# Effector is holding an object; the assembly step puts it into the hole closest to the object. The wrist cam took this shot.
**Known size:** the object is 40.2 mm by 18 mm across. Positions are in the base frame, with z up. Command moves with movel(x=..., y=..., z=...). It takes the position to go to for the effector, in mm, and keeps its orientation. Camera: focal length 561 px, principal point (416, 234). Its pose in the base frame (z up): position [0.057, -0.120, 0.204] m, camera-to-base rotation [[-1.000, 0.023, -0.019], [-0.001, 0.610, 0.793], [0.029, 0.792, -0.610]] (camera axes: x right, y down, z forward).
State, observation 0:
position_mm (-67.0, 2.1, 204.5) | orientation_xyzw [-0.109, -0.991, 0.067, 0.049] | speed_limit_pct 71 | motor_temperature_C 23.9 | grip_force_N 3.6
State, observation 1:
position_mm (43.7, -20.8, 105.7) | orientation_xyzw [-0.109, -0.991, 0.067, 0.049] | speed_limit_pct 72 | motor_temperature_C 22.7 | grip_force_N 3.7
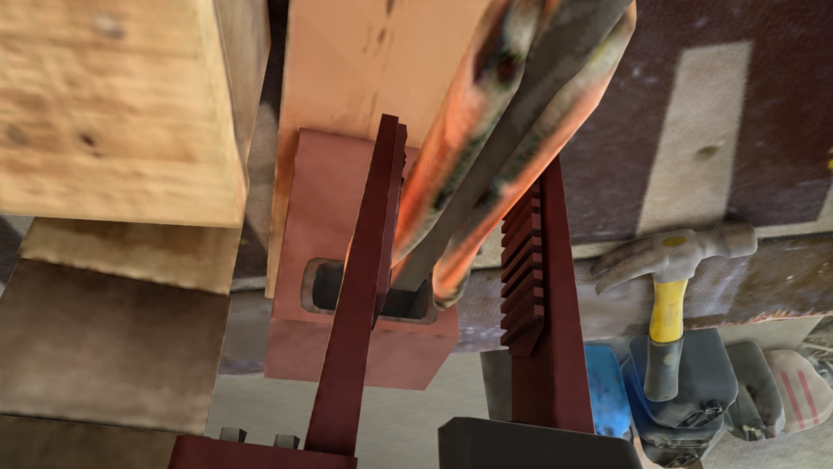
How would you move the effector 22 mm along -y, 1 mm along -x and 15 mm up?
movel(x=42.7, y=-42.8, z=120.7)
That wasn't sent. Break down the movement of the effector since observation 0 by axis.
(110.7, -22.9, -98.8)
